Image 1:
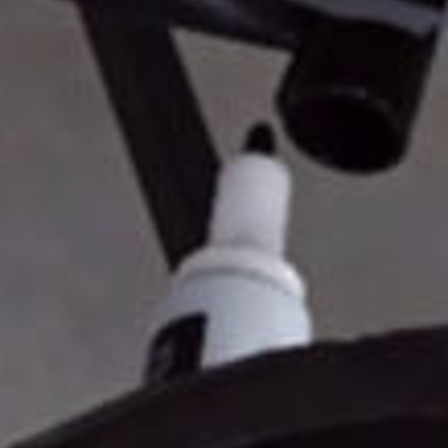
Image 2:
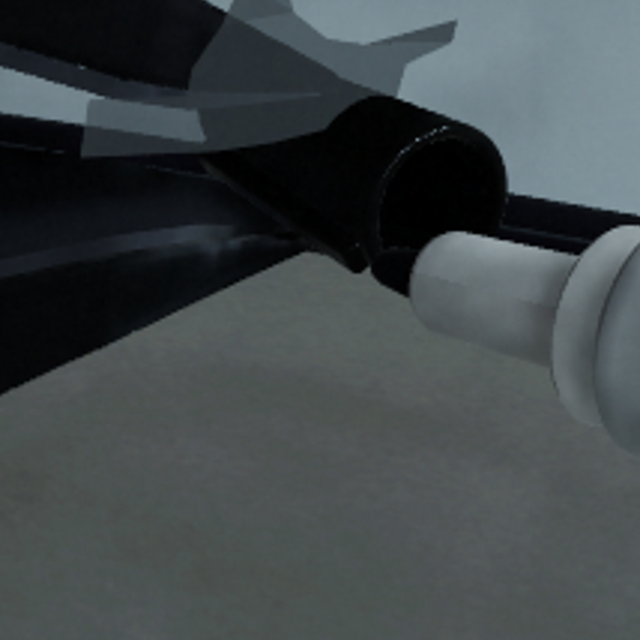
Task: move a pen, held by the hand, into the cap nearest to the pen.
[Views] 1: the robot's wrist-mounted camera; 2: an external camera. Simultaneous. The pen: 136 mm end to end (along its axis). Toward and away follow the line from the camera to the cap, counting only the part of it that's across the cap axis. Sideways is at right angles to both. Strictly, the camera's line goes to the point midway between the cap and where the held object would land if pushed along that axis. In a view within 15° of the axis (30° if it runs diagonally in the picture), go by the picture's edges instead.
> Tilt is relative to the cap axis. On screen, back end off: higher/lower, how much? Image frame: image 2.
Higher, 12°

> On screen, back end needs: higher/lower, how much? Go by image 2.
Lower, 12°

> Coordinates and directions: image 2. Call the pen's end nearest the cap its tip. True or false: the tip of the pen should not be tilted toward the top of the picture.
False

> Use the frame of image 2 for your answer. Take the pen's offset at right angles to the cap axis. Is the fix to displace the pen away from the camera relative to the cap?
Yes

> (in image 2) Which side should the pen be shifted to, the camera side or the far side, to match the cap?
The far side, 5 mm.

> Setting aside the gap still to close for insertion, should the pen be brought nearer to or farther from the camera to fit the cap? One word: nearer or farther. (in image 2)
farther

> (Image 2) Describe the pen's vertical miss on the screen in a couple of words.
Too far down

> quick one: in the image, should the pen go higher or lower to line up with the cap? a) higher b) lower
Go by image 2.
a

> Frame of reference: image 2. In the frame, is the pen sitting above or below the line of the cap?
Below

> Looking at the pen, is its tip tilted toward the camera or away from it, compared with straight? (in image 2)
toward

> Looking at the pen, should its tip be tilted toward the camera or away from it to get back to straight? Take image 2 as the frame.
away

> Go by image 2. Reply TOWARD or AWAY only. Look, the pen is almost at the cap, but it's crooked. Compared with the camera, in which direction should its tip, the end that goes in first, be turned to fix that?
AWAY
